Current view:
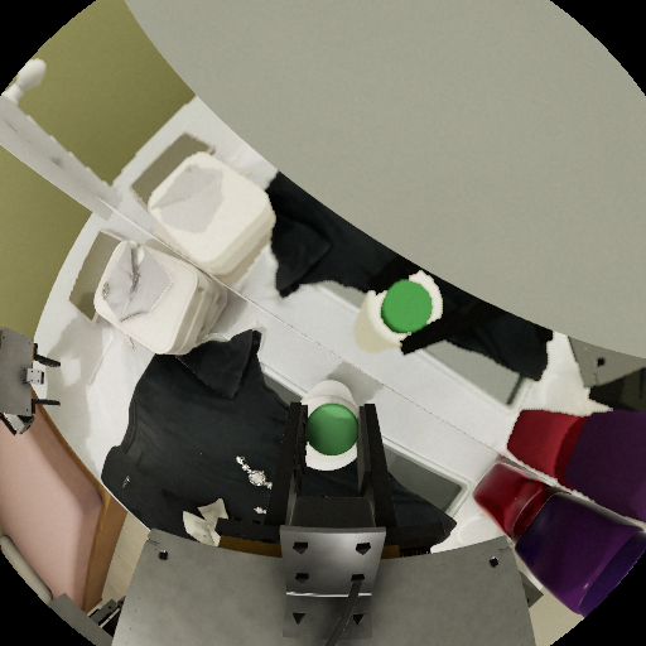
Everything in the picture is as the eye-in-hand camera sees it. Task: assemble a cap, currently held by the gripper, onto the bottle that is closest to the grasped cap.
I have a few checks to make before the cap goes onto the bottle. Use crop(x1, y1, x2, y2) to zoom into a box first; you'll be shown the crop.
crop(260, 350, 390, 480)
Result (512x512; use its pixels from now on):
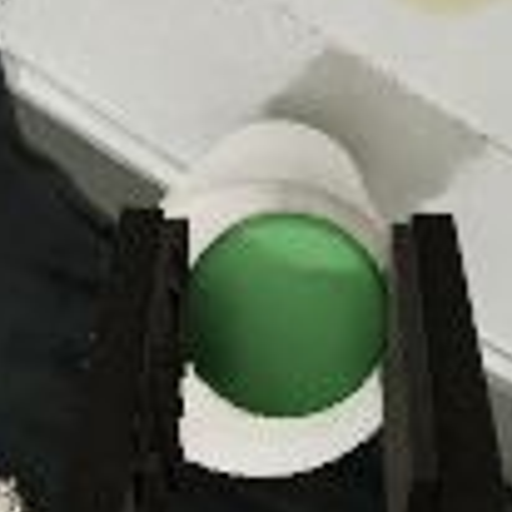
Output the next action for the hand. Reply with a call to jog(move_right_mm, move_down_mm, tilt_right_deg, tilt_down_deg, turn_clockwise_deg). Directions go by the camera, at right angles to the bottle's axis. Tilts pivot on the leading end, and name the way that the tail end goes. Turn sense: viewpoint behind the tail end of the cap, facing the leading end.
jog(-4.7, 16.2, 0, 6, 0)
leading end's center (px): (284,297)
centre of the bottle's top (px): (259,356)
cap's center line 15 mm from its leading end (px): (284,309)
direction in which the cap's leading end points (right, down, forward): [0.03, 0.25, 0.97]
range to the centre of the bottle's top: 21.0 cm
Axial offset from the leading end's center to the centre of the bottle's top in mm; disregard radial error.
Hard to tell from this far: roughly 5 to 27 mm. A closer look would settle it.
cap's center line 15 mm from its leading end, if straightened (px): (284,319)
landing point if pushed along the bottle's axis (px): (284,275)
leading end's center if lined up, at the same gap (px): (256,386)
